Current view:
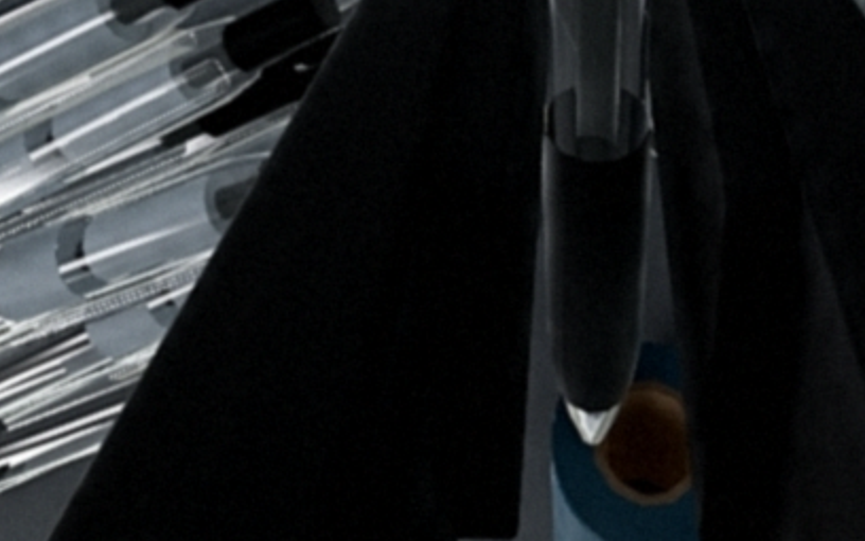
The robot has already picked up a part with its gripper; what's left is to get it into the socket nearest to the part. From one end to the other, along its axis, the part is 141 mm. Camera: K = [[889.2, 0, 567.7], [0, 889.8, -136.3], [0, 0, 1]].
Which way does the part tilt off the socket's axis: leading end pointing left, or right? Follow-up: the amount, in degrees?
Right, 1 degree
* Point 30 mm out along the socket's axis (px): (660, 318)
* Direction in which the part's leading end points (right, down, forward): [0.01, 0.86, 0.51]
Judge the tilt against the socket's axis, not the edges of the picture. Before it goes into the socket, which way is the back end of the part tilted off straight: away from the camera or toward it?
The back end is tilted 4° away from the camera.
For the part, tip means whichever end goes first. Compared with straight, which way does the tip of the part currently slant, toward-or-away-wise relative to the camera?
Toward the camera
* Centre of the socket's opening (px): (648, 439)
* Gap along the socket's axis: 2 mm
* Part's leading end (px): (592, 436)
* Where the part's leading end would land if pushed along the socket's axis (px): (592, 441)
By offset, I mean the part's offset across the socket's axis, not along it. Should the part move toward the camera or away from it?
away
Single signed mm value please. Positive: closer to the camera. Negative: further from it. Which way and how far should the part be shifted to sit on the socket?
-1
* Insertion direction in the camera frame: [0.01, 0.82, 0.58]
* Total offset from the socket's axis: 7 mm
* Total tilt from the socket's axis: 4 degrees
